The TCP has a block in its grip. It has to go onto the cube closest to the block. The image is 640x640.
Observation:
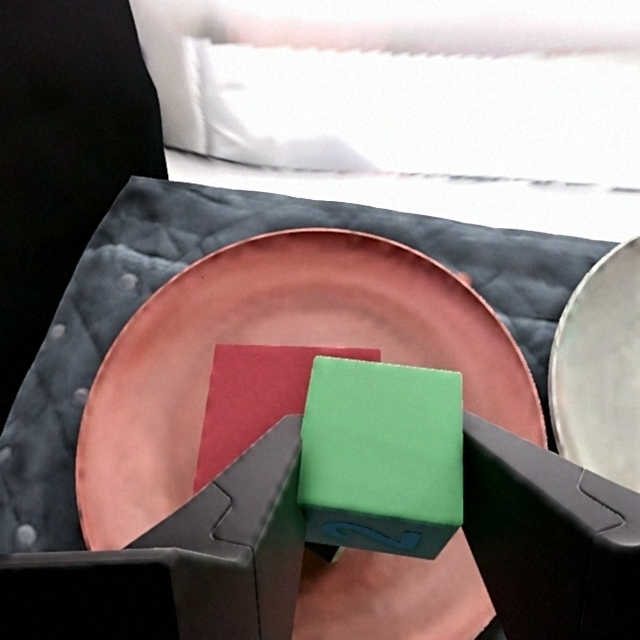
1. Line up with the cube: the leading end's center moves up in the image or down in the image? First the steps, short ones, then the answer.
Leading end at (372, 483), cube at (289, 429)
Gap along the axis ≈ 20.8 mm
Pushed straight on, it lands at (371, 492)
Its miss has a component of 64.3 px down in the image
Scale that way ≈ 3.81 px/mm
Offset = 64.3 / 3.81 = 16.9 mm
Answer: Up
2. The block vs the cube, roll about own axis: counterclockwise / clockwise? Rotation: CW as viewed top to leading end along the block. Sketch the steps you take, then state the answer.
Across its leading end, its midline runs from (308, 474) to (437, 492)
Matched to the cube, that would run from (308, 478) to (437, 487)
So it's rolled about 4° clockwise
Answer: Clockwise
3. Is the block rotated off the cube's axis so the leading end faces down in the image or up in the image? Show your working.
Leading end at (372, 483)
20 mm back along its center line: (378, 449)
If it were straight, that would be at (372, 470)
The difference has a component of 21.4 px up in the image
At about 5.36 px/mm, that's 21.4 / 5.36 = 4.0 mm
Its top leans asin(4.0 / 20) = 12° that way, so its leading end points down in the image
Answer: Down
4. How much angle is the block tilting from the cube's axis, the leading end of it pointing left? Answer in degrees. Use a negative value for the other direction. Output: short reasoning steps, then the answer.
Leading end at (372, 483)
20 mm back along its center line: (378, 449)
If it were straight, that would be at (372, 470)
The difference has a component of 6.3 px right
At about 5.26 px/mm, that's 6.3 / 5.26 = 1.2 mm
Its top leans asin(1.2 / 20) = 3° that way, so its leading end points left
Answer: 3
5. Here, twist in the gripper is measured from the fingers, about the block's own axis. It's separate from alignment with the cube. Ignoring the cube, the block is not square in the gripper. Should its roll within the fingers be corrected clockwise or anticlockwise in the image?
Anticlockwise
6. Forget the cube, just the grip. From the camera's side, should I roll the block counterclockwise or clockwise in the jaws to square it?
counterclockwise
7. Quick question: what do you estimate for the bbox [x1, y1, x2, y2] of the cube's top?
[186, 342, 381, 532]
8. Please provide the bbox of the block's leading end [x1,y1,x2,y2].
[297, 416, 438, 561]
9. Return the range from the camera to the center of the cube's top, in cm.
14.8 cm
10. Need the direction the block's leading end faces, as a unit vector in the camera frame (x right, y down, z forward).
[0.02, 0.58, 0.82]
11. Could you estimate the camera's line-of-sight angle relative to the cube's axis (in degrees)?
14
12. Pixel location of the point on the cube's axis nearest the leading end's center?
(277, 410)
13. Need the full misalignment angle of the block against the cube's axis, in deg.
12
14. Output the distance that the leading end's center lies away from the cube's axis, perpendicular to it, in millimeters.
27.8
